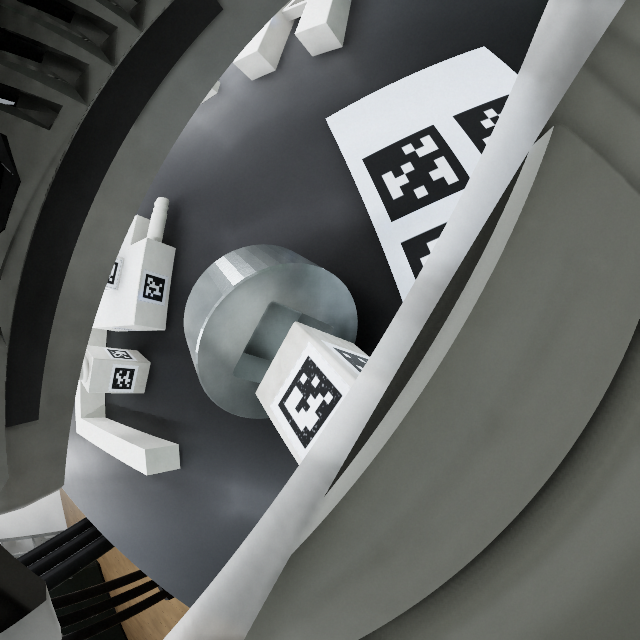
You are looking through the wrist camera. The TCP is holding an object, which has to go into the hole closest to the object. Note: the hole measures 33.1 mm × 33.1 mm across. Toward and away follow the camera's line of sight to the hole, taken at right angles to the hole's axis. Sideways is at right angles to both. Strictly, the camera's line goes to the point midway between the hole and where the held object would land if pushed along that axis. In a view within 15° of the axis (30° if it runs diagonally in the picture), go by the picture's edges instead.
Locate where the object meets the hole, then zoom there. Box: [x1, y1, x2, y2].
[180, 260, 410, 490]
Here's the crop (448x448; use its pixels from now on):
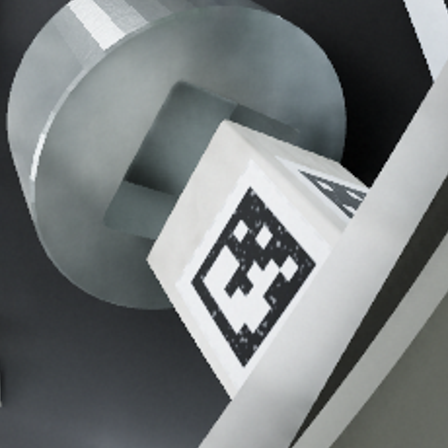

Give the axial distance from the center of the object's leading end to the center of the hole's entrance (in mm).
12.4 mm

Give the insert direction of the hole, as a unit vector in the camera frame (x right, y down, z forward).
[-0.50, -0.42, 0.76]

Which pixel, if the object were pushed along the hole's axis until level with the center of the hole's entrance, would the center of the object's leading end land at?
(217,176)

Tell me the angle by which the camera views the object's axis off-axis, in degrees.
44 degrees

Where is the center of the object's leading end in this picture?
(245,209)

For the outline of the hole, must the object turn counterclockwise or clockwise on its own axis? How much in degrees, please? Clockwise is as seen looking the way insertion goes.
Clockwise, 1 degree

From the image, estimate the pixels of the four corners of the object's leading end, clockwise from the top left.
(221,116), (338,161), (264,281), (144,259)

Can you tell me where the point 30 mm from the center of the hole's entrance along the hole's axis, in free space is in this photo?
(280,265)

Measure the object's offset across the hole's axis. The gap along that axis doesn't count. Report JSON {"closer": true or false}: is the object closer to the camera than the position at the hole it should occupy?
{"closer": false}

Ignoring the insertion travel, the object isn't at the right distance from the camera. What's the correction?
Bring it closer to the camera.

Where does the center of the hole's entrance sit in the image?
(204,176)

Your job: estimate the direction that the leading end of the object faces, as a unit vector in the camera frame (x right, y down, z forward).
[-0.49, -0.42, 0.76]

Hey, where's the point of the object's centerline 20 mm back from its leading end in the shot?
(301,272)
